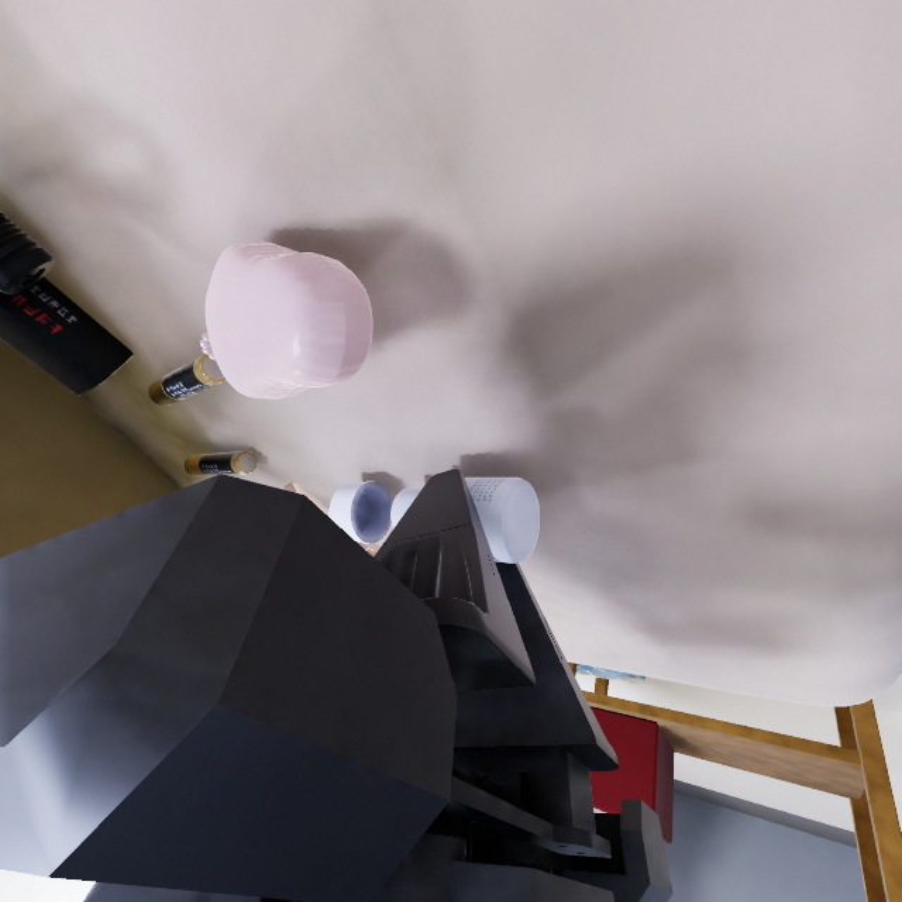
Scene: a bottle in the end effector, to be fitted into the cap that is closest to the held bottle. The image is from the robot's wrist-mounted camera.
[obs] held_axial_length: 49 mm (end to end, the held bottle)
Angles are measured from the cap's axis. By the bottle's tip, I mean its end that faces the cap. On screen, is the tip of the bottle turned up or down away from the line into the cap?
up
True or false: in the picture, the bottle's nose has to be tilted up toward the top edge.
False
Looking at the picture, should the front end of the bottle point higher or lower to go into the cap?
lower
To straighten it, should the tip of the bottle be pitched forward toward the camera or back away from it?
The tip should be pitched forward toward the camera.
